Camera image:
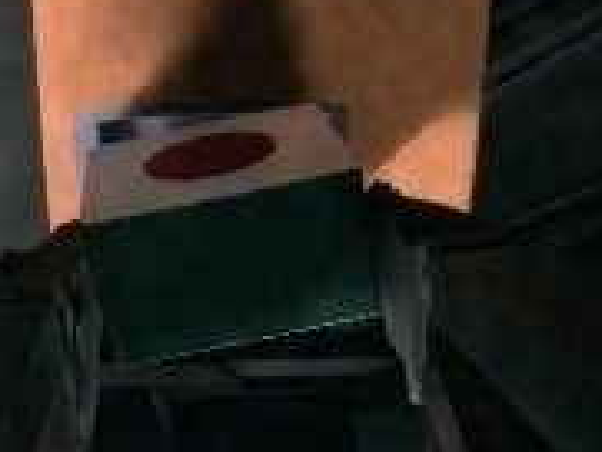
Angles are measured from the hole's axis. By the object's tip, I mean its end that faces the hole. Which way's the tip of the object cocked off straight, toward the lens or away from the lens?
Away

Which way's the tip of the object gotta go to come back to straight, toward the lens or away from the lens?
Toward

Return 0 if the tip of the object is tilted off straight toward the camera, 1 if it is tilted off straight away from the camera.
1

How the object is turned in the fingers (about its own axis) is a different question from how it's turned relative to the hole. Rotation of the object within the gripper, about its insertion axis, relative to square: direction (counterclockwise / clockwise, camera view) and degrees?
counterclockwise, 7°

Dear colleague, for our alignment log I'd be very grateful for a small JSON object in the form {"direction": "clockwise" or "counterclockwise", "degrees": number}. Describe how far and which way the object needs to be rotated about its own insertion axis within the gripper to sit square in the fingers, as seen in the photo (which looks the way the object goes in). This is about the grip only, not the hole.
{"direction": "clockwise", "degrees": 7}

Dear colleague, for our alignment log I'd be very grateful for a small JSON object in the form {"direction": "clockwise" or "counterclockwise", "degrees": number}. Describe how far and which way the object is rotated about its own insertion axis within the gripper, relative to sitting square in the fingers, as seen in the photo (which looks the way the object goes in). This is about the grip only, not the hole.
{"direction": "counterclockwise", "degrees": 7}

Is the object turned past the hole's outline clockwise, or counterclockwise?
counterclockwise

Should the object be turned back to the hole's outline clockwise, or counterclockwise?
clockwise

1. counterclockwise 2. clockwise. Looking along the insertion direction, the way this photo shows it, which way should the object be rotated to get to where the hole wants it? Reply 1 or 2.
2
